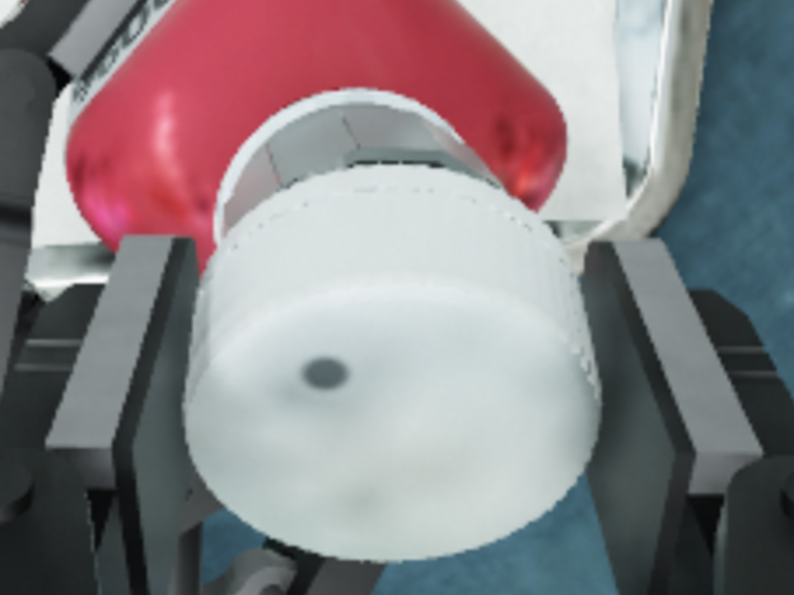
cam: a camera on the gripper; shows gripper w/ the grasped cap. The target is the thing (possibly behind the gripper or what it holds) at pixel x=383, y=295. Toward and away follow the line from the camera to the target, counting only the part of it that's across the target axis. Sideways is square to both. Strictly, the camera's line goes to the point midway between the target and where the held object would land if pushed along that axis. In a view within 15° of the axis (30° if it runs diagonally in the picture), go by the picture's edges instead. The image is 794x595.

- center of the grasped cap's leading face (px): [386, 319]
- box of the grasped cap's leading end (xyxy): [196, 160, 579, 446]
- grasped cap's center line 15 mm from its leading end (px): [391, 421]
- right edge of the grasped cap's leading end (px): [576, 271]
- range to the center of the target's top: 13.3 cm
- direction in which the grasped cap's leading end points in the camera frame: [0.00, -0.68, 0.73]
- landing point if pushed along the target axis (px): [376, 294]
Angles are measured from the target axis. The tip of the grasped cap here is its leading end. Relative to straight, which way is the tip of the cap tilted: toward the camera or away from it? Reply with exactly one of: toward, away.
toward
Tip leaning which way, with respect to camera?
Toward the camera.
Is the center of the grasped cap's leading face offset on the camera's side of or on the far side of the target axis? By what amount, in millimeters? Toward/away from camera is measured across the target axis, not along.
0 mm
